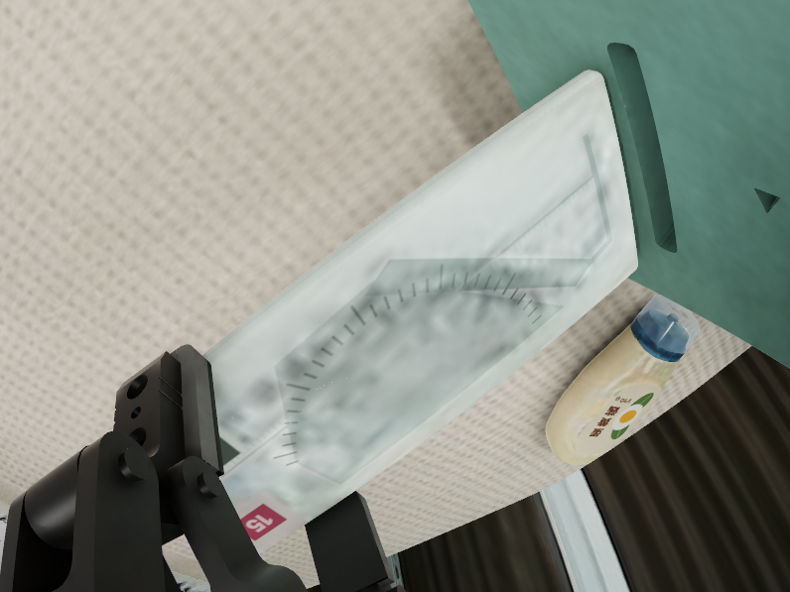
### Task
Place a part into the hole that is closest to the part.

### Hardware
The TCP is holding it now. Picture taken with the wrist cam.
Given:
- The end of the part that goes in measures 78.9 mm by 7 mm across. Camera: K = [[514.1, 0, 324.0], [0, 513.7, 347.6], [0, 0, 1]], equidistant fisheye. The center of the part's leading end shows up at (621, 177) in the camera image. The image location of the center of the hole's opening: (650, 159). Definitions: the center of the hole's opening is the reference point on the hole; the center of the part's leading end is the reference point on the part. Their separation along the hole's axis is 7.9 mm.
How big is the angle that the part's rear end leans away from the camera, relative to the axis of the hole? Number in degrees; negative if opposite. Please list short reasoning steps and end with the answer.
If it were straight, the part would be seen about 54° from end-on
It's seen about 56° from end-on
Its rear end leans 56 - 54 = 2° away from the camera, so its leading end points towards the camera
Answer: 2

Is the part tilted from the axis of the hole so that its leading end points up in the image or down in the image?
Down

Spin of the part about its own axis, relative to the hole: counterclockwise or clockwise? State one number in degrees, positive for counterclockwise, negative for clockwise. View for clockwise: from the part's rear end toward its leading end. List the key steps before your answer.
Across its leading end, its midline runs from (596, 68) to (634, 263)
Matched to the hole, that would run from (594, 68) to (636, 264)
So it's rolled about 1° clockwise
Answer: -1

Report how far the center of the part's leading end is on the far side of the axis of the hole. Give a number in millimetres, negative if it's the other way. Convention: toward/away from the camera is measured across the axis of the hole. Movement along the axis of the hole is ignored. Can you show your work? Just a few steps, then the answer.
Leading end at (621, 177), hole at (650, 159)
Gap along the axis ≈ 7.9 mm
Pushed straight in, it lands at (633, 163)
Its miss has a component of 14.6 px away from the camera
Scale that way ≈ 1.82 px/mm
Offset = 14.6 / 1.82 = 8.0 mm
Answer: 8.0
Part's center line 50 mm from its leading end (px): (511, 263)
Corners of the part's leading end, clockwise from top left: (588, 66), (604, 70), (641, 267), (628, 259)
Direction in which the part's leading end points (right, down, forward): [0.80, -0.60, -0.06]
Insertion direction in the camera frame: [0.73, -0.69, -0.02]
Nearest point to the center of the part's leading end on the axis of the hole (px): (638, 173)
